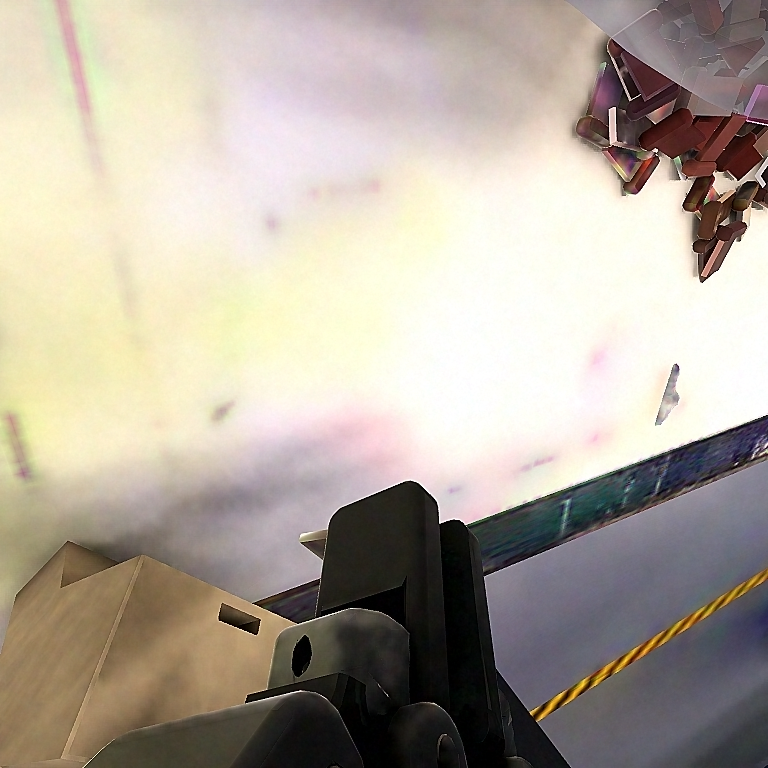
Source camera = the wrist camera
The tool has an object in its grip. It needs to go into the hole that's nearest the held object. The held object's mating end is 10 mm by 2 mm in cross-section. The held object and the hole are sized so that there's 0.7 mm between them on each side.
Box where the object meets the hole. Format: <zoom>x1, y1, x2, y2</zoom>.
<zoom>190, 490, 380, 680</zoom>
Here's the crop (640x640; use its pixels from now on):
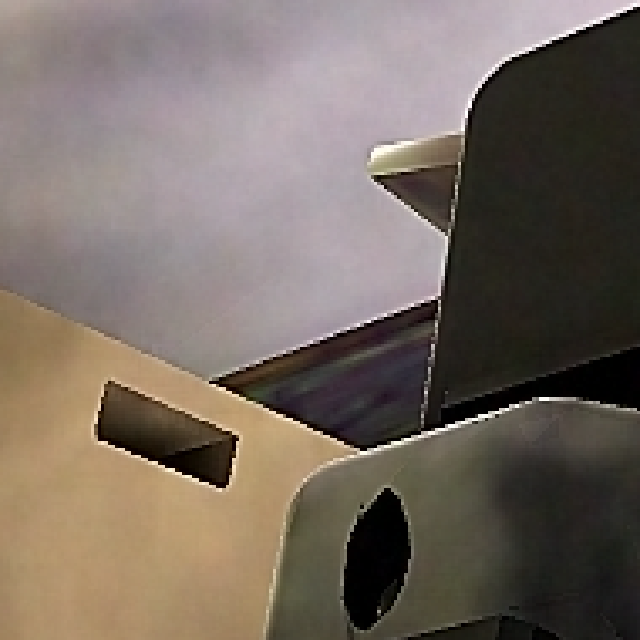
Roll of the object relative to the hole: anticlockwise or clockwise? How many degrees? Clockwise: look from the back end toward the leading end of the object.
5 degrees clockwise
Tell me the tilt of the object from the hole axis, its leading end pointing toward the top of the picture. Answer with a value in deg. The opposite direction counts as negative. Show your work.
Leading end at (416, 198)
10 mm back along its center line: (531, 181)
If it were straight, that would be at (532, 159)
The difference has a component of 22.1 px toward the bottom of the picture
At about 16.13 px/mm, that's 22.1 / 16.13 = 1.4 mm
Its back end leans asin(1.4 / 10) = 8° that way, so its leading end points toward the top of the picture
So: +8
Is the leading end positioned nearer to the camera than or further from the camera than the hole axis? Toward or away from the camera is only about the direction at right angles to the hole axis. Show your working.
Leading end at (416, 198), hole at (168, 436)
Gap along the axis ≈ 16.5 mm
Pushed straight in, it lands at (243, 256)
Its miss has a component of 107.3 px further from the camera
Scale that way ≈ 11.38 px/mm
Offset = 107.3 / 11.38 = 9.4 mm
So: further
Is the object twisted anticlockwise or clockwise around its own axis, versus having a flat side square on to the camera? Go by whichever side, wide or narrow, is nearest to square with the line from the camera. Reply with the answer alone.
clockwise
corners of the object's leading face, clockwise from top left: (373, 147), (464, 219), (457, 247), (364, 175)
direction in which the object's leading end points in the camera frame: [-0.82, 0.28, 0.50]
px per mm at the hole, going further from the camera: 12.5
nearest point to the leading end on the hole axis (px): (355, 384)
